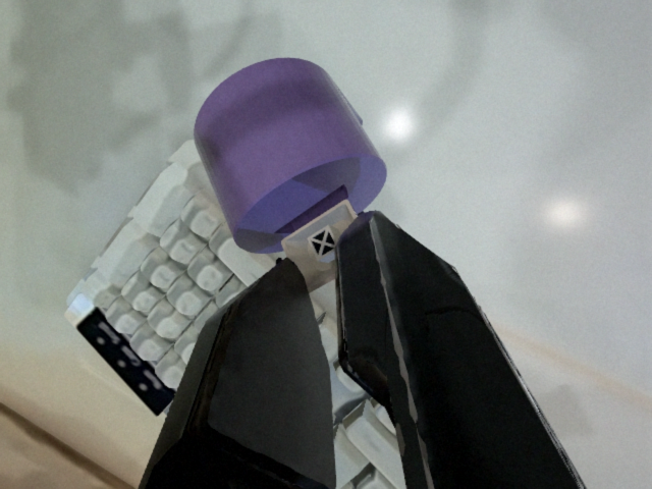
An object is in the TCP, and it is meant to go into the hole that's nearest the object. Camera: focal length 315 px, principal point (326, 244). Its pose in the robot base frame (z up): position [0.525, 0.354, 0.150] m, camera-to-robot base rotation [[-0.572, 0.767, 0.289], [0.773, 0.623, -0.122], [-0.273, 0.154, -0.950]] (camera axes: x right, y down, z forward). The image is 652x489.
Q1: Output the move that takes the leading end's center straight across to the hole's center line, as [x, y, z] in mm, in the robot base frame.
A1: [-1.4, -0.3, 2.5]
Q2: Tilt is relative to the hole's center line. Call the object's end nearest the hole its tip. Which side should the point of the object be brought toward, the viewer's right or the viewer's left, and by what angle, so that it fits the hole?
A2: The viewer's left, 2°
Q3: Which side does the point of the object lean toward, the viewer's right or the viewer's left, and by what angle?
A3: The viewer's right, 2°
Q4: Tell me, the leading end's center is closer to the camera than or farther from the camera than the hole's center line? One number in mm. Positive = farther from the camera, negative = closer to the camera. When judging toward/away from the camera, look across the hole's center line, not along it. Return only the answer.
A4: 2.9
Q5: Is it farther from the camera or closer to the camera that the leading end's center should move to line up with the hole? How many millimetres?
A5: closer, 2.9 mm
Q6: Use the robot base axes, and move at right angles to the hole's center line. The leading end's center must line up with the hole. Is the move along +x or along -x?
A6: -x
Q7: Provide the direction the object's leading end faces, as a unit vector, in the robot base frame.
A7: [-0.34, -0.88, -0.32]
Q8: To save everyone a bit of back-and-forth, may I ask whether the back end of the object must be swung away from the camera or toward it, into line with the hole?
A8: Away
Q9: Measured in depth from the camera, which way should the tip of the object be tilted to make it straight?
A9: Toward the camera
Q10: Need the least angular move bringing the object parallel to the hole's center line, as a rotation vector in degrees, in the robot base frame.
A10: [-2, 0, 1]
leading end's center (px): (318, 223)
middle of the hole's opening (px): (314, 212)
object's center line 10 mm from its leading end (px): (332, 252)
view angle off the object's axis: 68°
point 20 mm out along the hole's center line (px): (346, 273)
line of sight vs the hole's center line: 67°
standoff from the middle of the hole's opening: 2.4 mm
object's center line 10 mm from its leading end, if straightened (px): (333, 252)
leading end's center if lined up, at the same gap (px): (318, 219)
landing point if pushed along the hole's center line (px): (315, 216)
